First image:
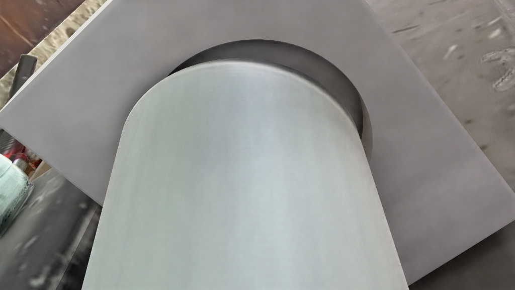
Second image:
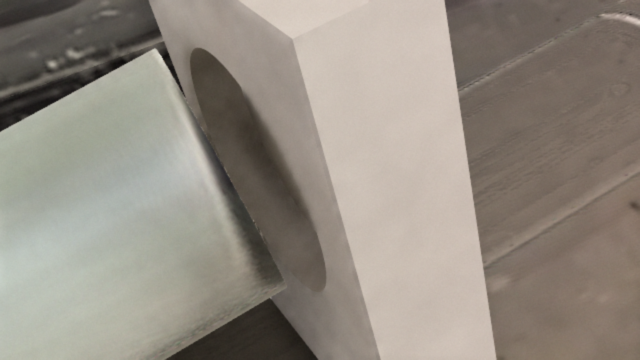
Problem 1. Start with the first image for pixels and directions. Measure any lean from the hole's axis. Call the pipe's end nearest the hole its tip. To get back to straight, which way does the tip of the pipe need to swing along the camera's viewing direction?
Away from the camera
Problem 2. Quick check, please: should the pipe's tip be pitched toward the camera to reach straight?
No
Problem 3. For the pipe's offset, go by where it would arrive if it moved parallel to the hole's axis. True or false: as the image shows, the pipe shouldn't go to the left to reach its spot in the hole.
True
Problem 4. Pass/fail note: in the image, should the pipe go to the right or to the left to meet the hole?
To the right
